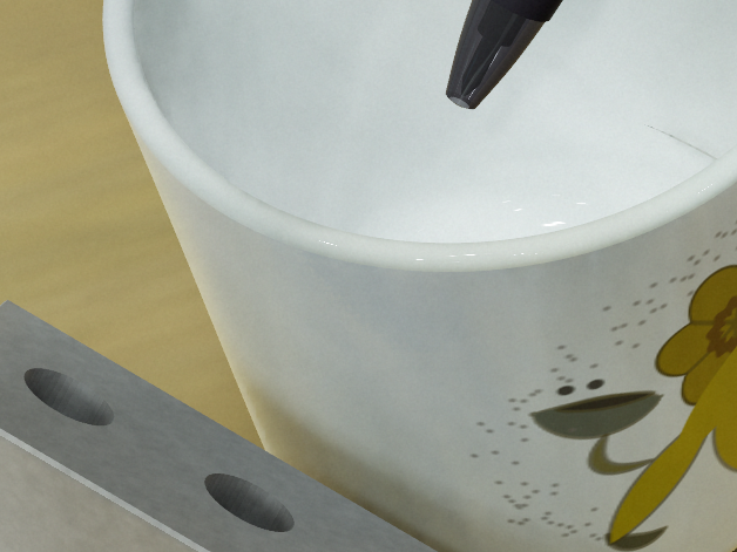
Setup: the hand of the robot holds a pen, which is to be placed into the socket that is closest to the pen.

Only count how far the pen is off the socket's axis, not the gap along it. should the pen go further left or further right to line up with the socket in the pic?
further right
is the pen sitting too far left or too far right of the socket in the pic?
too far left
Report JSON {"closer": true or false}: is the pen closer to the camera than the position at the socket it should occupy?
{"closer": false}
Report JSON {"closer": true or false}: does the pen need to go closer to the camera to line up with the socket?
{"closer": true}
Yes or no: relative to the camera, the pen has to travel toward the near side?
Yes
